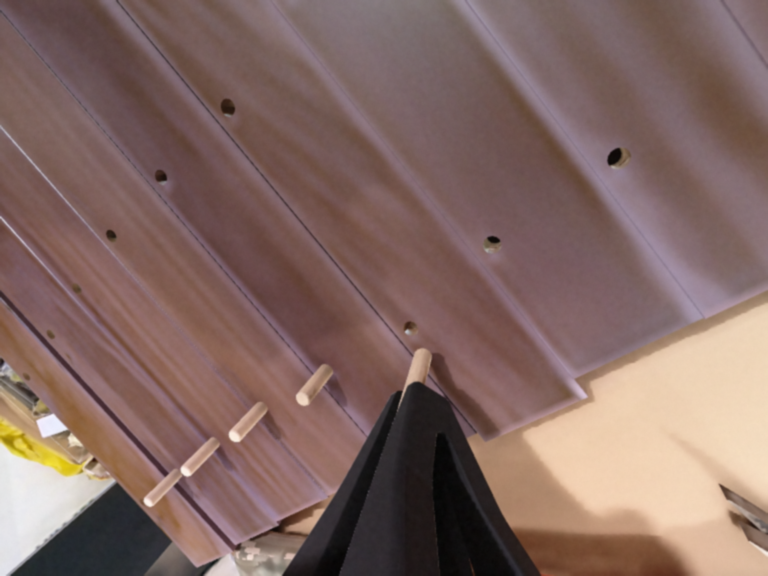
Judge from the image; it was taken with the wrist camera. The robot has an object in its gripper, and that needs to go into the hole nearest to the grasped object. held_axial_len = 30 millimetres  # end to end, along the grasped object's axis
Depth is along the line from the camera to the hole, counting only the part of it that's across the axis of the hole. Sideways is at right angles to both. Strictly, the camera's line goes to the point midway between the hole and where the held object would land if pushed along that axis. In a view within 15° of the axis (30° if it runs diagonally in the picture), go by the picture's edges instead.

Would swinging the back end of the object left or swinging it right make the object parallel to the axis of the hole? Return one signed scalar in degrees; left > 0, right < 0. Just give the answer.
+6
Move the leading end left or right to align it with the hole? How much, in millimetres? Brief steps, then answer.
Leading end at [423, 354], hole at [410, 328]
Gap along the axis ≈ 8.3 mm
Pushed straight in, it lands at [428, 342]
Its miss has a component of 22.4 px right
Scale that way ≈ 2.92 px/mm
Offset = 22.4 / 2.92 = 7.7 mm
=> Left, 7.7 mm
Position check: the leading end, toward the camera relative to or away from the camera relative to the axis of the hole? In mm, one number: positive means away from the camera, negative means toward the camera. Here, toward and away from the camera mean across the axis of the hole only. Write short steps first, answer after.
Leading end at [423, 354], hole at [410, 328]
Gap along the axis ≈ 8.3 mm
Pushed straight in, it lands at [428, 342]
Its miss has a component of 3.6 px away from the camera
Scale that way ≈ 2.5 px/mm
Offset = 3.6 / 2.5 = 1.4 mm
=> +1.4
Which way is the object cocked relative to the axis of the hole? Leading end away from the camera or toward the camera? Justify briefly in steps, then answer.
Leading end at [423, 354]
10 mm back along its center line: [417, 374]
If it were straight, that would be at [416, 370]
The difference has a component of 3.3 px away from the camera
At about 2.7 px/mm, that's 3.3 / 2.7 = 1.2 mm
Its back end leans asin(1.2 / 10) = 7° that way, so its leading end points toward the camera
=> Toward
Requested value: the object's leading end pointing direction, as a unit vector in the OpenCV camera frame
[0.25, -0.49, 0.83]
